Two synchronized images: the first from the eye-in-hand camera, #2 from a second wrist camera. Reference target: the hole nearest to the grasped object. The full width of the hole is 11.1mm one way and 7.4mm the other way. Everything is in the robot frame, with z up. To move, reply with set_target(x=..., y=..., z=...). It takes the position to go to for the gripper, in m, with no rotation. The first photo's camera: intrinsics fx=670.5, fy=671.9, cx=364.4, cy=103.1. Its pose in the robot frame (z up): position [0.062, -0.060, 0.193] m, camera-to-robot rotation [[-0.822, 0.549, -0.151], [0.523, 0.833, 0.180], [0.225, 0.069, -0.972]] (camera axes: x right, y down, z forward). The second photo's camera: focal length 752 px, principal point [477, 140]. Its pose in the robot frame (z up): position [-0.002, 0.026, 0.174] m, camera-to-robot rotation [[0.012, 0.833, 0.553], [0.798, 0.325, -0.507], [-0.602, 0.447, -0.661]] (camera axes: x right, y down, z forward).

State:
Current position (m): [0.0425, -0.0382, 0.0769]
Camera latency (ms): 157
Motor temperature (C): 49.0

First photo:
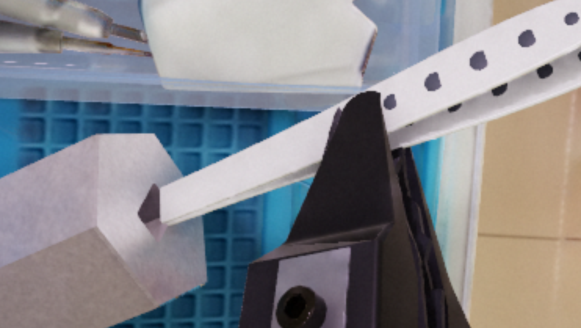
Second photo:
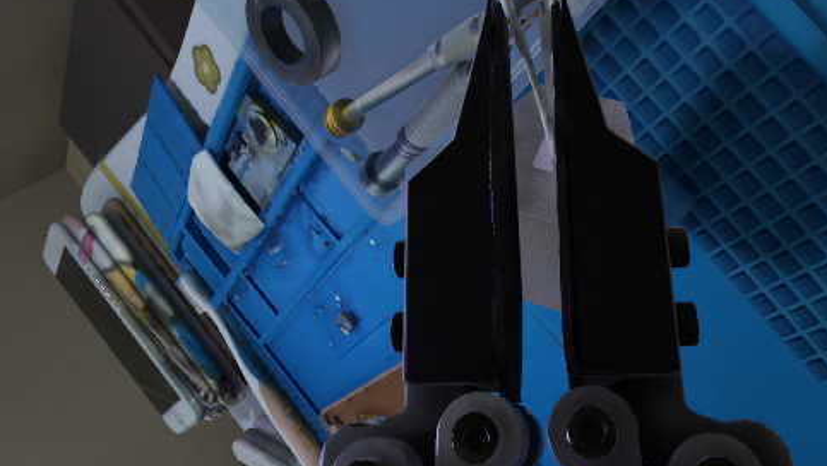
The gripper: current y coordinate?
-0.0382
